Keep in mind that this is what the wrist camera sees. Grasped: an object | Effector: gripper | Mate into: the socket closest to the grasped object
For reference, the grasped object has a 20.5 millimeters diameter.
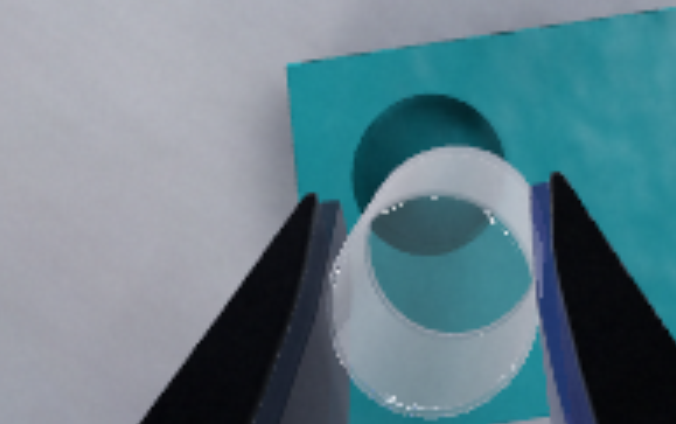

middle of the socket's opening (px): (429, 173)
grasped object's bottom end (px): (454, 241)
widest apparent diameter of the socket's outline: 162 px
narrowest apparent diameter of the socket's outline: 153 px
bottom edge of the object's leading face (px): (453, 338)
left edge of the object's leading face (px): (363, 240)
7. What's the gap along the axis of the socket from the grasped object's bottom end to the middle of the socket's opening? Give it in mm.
Can't tell exactly when looking along the axis: roughly 23 to 40 mm. A look from the side would help.
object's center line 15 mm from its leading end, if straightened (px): (445, 267)
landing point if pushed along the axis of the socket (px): (468, 202)
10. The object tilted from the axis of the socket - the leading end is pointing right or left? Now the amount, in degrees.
1 deg right
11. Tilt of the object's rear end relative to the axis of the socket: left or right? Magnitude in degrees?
1 deg left
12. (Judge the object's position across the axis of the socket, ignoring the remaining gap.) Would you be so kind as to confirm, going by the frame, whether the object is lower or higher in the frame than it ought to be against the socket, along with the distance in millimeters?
Lower, 4 mm
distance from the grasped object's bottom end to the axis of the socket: 7 mm
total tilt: 3 deg
